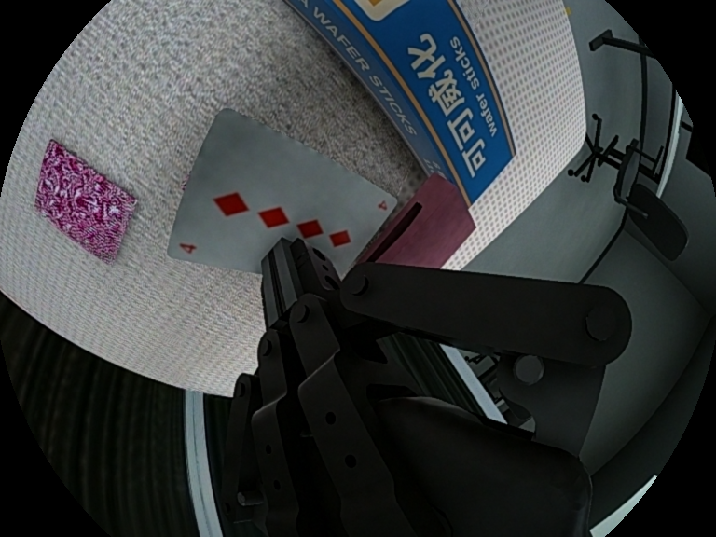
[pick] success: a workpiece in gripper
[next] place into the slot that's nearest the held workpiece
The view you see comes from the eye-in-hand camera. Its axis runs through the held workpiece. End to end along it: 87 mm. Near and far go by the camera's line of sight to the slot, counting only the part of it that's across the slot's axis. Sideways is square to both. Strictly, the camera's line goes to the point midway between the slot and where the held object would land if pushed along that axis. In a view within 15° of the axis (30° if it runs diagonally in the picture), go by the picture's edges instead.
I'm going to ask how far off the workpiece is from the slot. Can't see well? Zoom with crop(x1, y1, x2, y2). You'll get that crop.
crop(100, 80, 430, 410)
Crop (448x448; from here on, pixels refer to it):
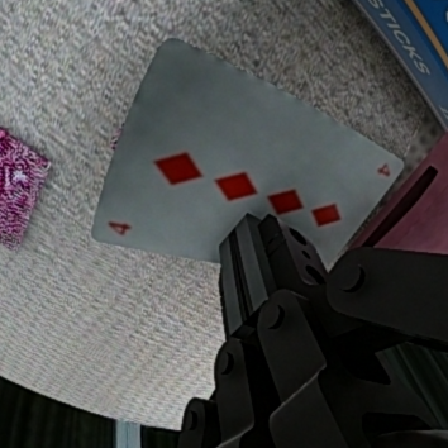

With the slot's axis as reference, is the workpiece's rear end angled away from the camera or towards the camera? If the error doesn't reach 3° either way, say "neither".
away

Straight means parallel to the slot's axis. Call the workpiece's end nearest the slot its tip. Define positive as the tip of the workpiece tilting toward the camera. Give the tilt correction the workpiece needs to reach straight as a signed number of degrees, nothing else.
-6

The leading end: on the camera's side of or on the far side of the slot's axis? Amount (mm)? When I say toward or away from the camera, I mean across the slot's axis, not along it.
7.7 mm to the far side

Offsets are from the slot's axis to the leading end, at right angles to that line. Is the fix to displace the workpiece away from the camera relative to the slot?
No

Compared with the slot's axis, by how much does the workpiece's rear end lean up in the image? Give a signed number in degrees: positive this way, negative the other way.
-4

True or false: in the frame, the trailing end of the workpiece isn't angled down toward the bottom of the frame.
False

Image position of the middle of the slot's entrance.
(381, 232)

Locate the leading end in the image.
(360, 224)

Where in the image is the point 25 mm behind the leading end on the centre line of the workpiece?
(309, 207)

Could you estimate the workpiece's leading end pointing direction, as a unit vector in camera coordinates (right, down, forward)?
[0.66, 0.15, 0.73]

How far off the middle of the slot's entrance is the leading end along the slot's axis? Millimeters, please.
3.4 mm

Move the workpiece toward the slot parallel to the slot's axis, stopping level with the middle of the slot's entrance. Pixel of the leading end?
(365, 226)
